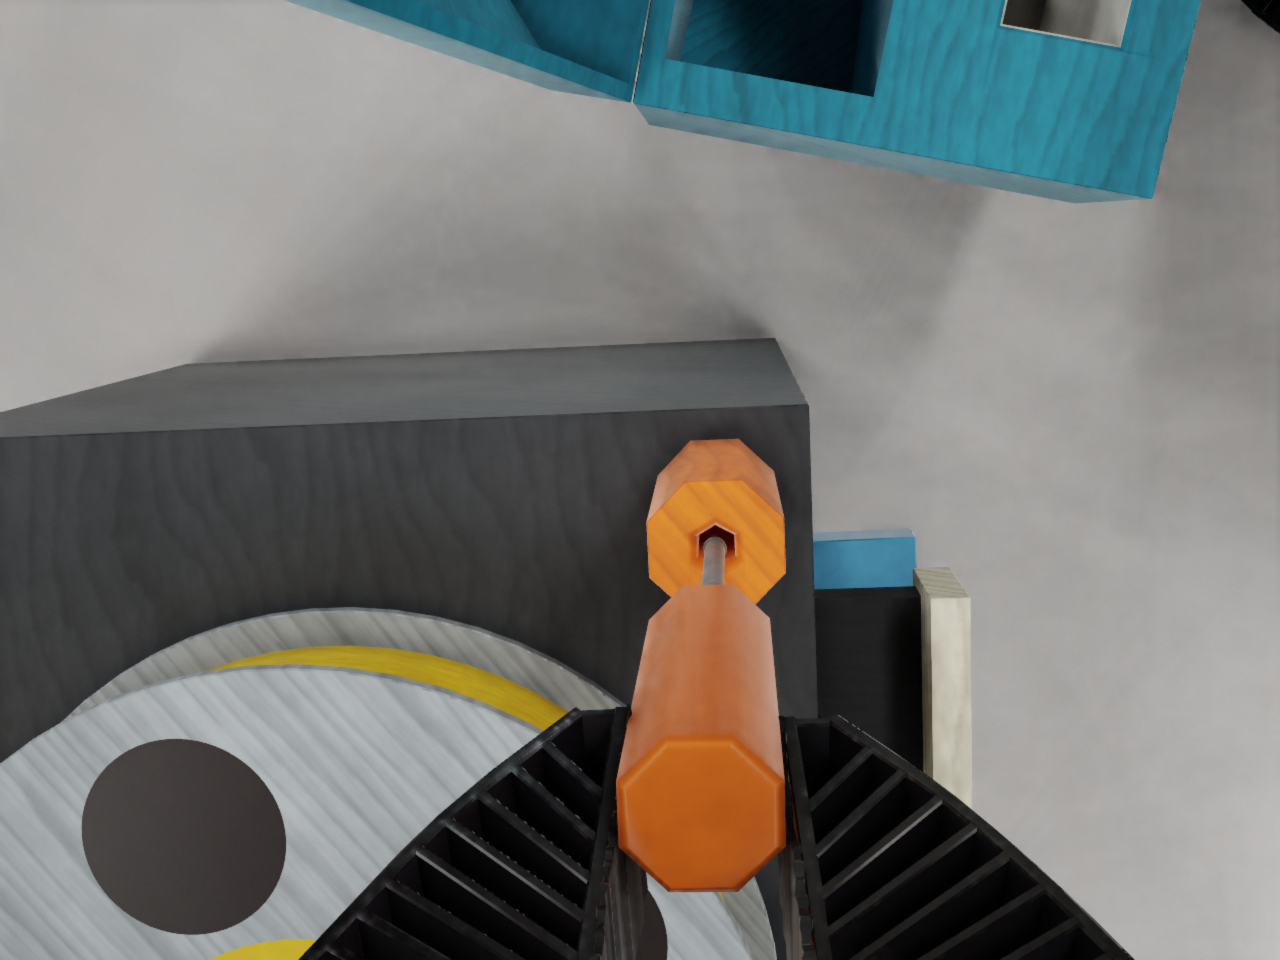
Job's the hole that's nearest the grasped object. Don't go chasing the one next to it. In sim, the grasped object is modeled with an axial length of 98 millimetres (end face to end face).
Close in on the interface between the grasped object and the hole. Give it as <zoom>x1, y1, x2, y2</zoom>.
<zoom>610, 410, 800, 600</zoom>
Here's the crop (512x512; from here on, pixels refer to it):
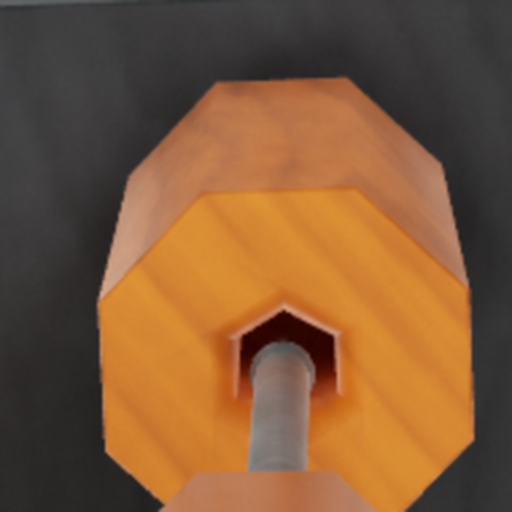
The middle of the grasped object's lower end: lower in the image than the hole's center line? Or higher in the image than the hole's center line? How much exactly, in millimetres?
Higher, 3.5 mm
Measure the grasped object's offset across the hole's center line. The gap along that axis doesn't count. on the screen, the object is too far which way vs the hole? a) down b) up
b
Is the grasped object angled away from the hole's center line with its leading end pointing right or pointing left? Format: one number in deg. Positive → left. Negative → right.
-1
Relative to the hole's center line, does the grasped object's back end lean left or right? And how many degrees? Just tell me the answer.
Left, 1°
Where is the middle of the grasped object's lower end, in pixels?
(282, 366)
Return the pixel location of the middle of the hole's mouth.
(286, 371)
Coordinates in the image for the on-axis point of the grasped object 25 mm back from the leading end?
(276, 483)
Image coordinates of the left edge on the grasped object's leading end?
(250, 366)
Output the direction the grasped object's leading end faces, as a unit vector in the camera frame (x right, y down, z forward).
[0.06, -0.19, 0.98]
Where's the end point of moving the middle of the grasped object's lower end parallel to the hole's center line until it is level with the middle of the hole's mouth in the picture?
(283, 312)
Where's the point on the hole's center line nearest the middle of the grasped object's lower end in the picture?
(285, 429)
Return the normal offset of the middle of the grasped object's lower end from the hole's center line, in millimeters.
3.6 mm
